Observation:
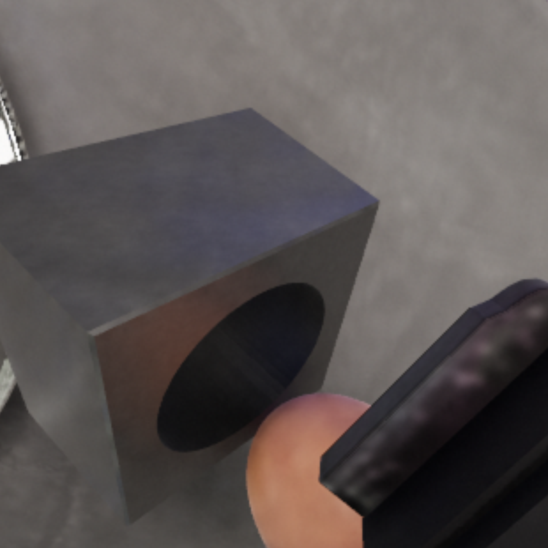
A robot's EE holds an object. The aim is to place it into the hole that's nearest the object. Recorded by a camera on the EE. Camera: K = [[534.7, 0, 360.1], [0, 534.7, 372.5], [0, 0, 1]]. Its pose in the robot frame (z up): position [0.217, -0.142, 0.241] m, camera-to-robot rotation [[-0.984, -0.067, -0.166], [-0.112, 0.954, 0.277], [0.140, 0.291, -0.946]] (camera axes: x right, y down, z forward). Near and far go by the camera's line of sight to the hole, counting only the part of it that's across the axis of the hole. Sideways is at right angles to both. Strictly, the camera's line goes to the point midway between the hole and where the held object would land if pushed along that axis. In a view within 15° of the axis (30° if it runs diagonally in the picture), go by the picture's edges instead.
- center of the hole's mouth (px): (249, 371)
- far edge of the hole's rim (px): (277, 398)
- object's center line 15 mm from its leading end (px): (314, 456)
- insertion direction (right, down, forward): [-0.73, -0.62, 0.28]
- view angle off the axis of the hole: 65 degrees
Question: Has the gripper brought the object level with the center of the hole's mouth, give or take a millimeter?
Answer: yes
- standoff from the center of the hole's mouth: 1.0 mm
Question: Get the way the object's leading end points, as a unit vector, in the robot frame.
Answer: [0.60, -0.49, -0.64]
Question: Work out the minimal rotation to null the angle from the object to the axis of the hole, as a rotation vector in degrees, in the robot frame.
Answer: [-1, -7, 5]
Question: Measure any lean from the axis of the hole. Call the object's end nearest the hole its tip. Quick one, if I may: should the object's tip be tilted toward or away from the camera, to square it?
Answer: Toward
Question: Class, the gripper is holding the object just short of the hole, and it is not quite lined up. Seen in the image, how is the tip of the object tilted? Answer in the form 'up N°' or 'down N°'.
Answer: up 8°
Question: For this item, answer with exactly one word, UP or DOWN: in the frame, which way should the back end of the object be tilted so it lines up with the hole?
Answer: UP
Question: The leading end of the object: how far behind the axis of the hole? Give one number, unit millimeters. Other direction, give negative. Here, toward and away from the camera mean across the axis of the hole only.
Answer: 27.9
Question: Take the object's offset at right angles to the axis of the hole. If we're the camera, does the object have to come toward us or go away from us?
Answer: toward us
